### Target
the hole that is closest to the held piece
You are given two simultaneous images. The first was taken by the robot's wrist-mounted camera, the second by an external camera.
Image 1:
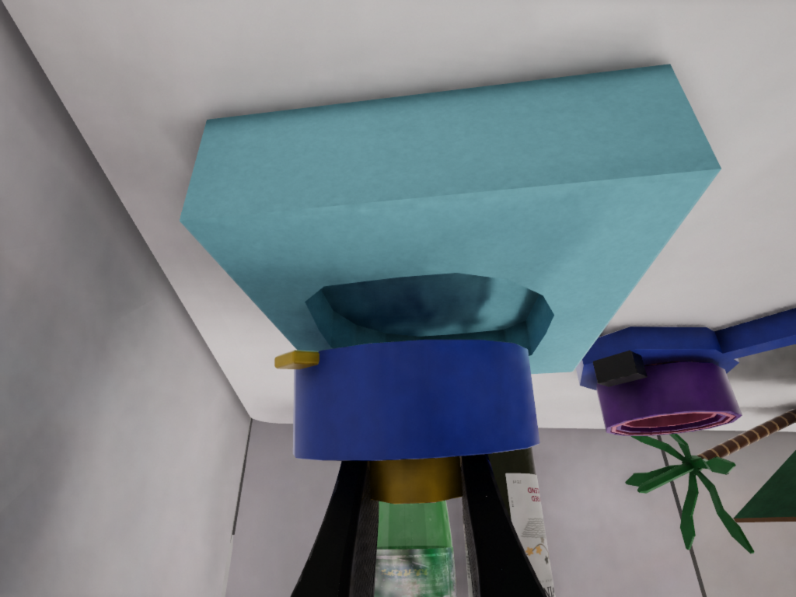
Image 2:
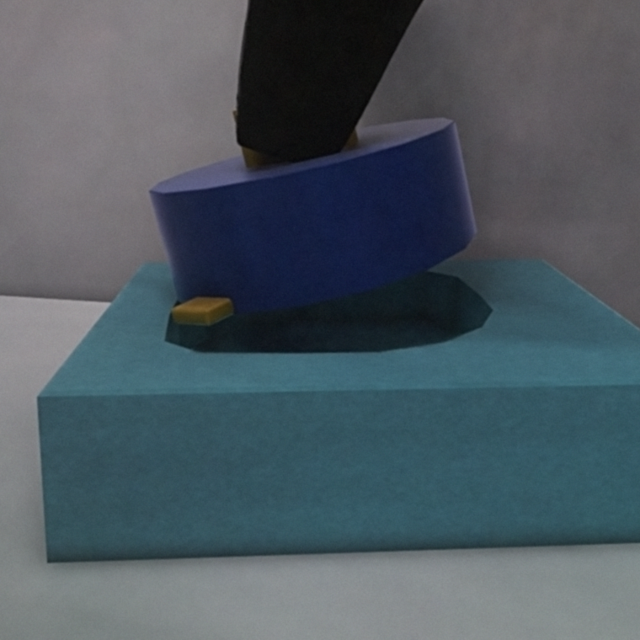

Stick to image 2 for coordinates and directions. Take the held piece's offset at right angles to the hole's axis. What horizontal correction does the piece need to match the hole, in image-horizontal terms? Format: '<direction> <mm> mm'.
right 1.1 mm
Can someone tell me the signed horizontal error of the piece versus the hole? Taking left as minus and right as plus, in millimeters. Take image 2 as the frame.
-1.1 mm
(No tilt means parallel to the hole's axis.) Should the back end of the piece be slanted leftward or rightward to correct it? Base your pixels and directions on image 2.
It should be slanted rightward.
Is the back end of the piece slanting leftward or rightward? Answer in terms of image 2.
It slants leftward.
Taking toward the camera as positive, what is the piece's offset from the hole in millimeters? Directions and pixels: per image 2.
-8.3 mm
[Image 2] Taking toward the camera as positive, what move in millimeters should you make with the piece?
8.3 mm
